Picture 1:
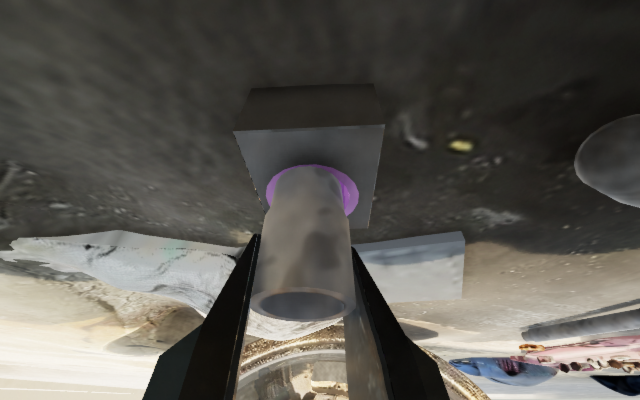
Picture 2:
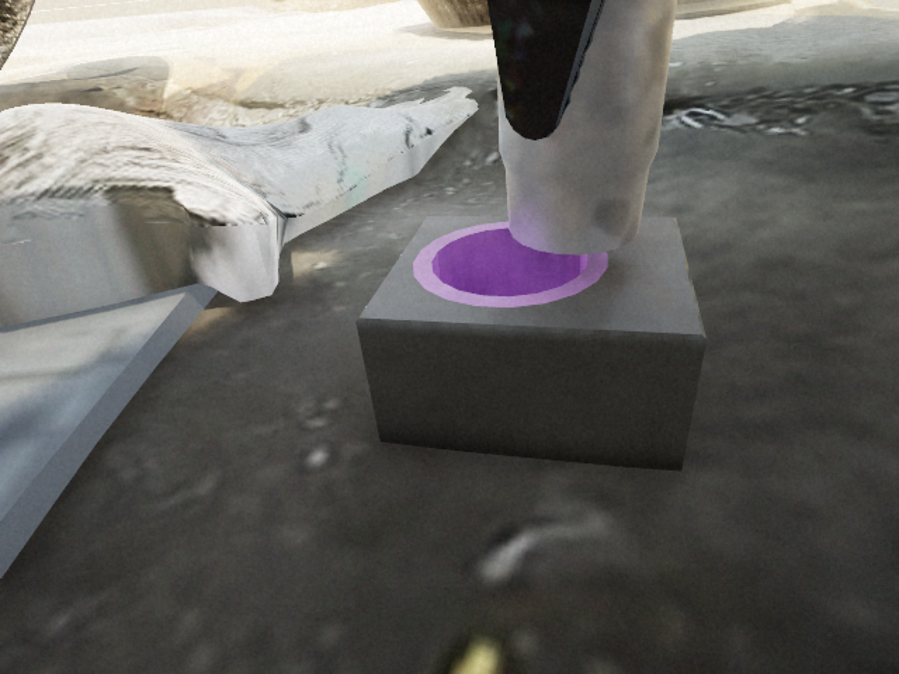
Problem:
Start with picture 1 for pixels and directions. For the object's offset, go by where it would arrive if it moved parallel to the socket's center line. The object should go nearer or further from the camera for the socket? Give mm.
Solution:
Further, 12.3 mm.

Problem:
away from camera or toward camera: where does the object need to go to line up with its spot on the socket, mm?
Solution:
away from camera, 12.3 mm

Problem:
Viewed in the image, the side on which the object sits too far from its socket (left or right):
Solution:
Left

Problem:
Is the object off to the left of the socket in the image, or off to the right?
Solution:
It's off to the left.
